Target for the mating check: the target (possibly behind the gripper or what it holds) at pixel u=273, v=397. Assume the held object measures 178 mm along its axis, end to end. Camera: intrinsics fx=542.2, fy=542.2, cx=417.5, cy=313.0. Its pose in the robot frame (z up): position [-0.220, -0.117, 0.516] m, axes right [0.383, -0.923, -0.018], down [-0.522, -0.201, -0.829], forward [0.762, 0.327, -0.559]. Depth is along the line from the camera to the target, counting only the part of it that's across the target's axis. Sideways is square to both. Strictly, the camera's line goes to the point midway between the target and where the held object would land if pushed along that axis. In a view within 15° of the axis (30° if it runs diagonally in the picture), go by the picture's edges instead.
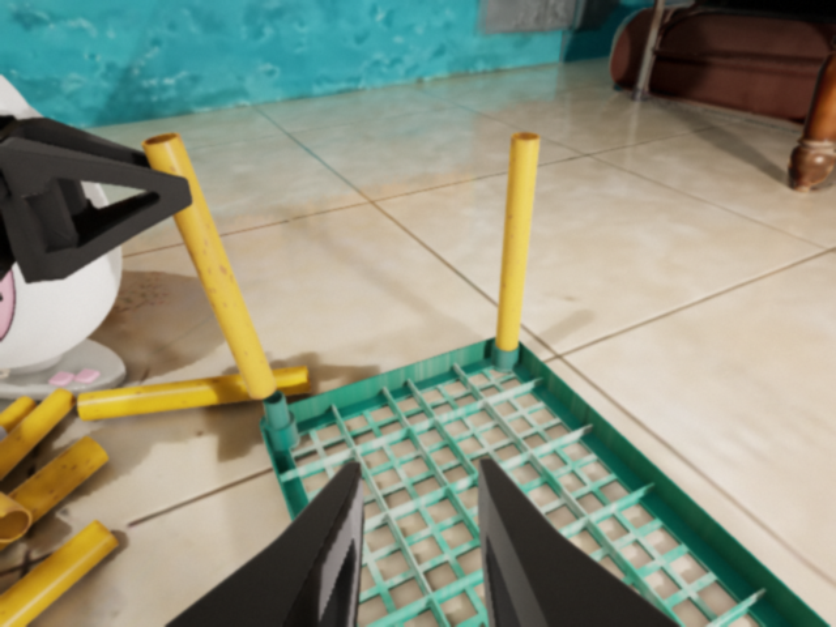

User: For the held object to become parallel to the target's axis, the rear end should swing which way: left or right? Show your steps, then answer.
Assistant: Lower end at (263, 389)
50 mm back along its center line: (240, 333)
If it were straight, that would be at (249, 332)
The difference has a component of 9.4 px left
At about 1.6 px/mm, that's 9.4 / 1.6 = 5.9 mm
Its rear end leans asin(5.9 / 50) = 7° that way, so its lower end points right
Answer: Right
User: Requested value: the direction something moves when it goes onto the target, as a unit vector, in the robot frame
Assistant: [0.00, 0.00, -1.00]
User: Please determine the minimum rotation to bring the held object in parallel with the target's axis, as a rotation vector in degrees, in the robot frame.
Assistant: [6, 4, 0]
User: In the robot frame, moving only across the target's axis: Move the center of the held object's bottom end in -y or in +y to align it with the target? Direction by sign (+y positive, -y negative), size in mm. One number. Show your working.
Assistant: Move right ≈ 5.6 mm, along [0.69, -0.72, 0.00]
Move away from the camera ≈ -4.6 mm, along [0.72, 0.69, 0.00]
y: 5.6 × -0.72 + -4.6 × 0.69 = -7.2 mm
Answer: -7.2
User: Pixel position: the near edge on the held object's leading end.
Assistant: (264, 398)
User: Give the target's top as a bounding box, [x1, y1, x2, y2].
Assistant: [262, 390, 284, 405]
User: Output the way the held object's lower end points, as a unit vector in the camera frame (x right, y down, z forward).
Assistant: [0.14, 0.81, 0.57]
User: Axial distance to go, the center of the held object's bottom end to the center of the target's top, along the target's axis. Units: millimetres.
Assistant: 5.9 mm
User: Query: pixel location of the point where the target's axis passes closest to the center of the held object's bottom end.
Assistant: (272, 391)
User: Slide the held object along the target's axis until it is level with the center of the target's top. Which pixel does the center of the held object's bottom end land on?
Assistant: (264, 395)
